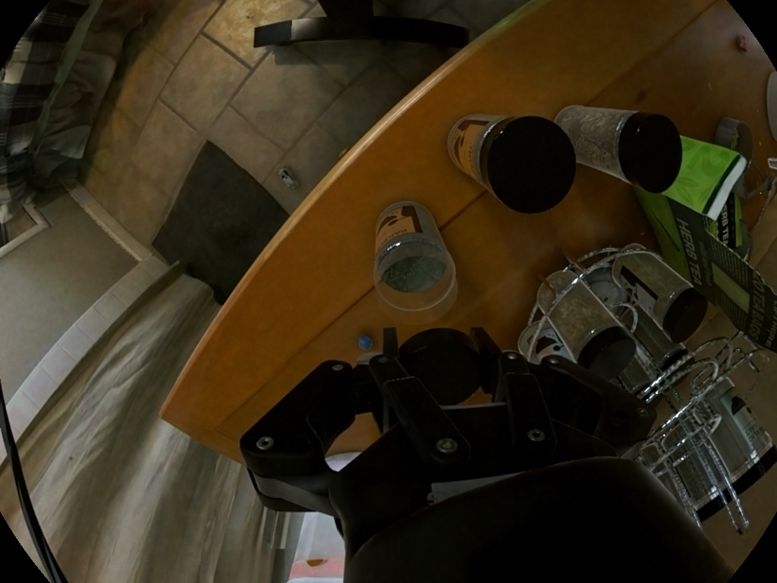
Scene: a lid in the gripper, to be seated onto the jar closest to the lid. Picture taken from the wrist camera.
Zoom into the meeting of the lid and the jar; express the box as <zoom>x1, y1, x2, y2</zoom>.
<zoom>340, 200, 570, 430</zoom>
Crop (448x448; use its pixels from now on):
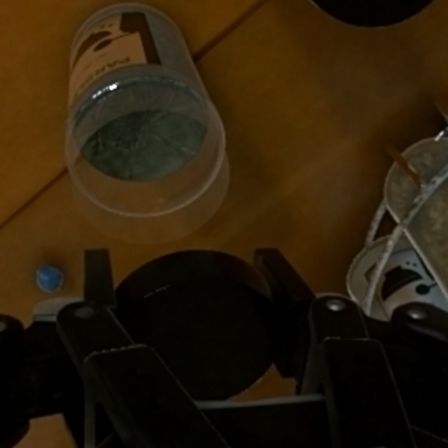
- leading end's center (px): [189, 318]
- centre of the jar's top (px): [146, 153]
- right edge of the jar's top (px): [225, 137]
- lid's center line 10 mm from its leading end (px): [194, 344]
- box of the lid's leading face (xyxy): [104, 249, 272, 377]
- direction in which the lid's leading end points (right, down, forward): [0.00, -0.46, 0.89]
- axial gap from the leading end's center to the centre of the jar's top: 30 mm
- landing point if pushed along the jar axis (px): [175, 247]
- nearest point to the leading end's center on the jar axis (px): [158, 219]

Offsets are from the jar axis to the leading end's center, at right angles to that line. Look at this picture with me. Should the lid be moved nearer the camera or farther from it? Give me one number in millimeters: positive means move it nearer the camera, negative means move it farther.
+34 mm

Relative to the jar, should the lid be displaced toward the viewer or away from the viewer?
Toward the viewer

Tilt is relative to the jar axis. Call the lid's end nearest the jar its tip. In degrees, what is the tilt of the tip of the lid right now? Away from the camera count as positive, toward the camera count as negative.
+5°

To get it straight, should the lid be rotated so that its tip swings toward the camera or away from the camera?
Toward the camera
